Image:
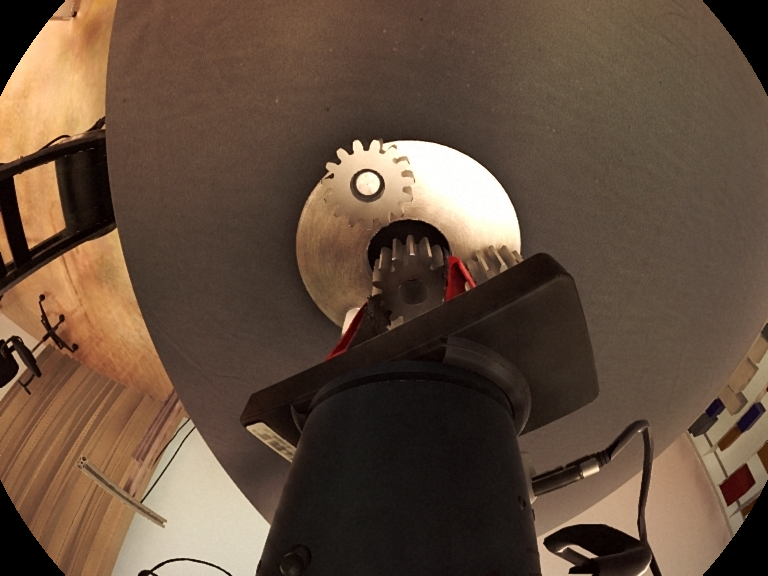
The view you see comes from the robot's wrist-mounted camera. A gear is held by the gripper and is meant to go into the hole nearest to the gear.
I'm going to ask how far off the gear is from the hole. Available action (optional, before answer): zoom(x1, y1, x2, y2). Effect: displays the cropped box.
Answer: zoom(330, 200, 480, 350)
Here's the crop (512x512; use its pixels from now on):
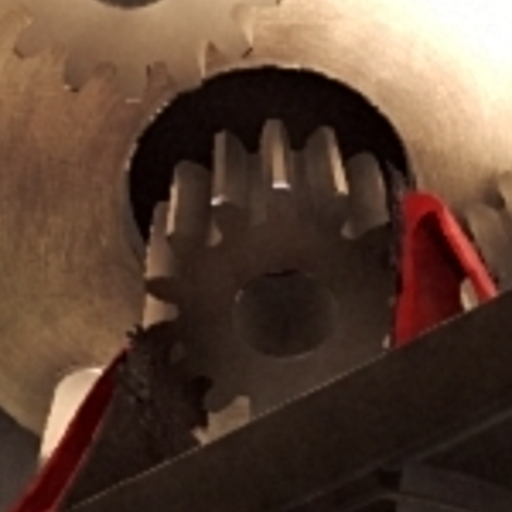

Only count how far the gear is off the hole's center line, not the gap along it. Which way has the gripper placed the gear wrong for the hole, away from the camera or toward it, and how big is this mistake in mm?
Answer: Away from the camera, 2 mm.

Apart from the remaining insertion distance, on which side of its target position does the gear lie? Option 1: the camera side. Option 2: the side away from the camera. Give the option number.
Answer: 2
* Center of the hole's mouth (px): (269, 206)
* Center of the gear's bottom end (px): (278, 236)
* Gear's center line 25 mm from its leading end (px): (284, 315)
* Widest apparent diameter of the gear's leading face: 249 px
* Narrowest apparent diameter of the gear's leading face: 221 px
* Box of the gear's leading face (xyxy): [153, 120, 401, 341]
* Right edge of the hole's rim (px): (415, 200)
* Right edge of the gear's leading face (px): (403, 230)
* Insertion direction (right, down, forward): [0.06, -0.51, 0.86]
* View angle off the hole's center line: 25°
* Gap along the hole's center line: 7 mm
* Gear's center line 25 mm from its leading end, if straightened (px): (282, 313)
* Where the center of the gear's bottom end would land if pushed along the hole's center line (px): (277, 219)
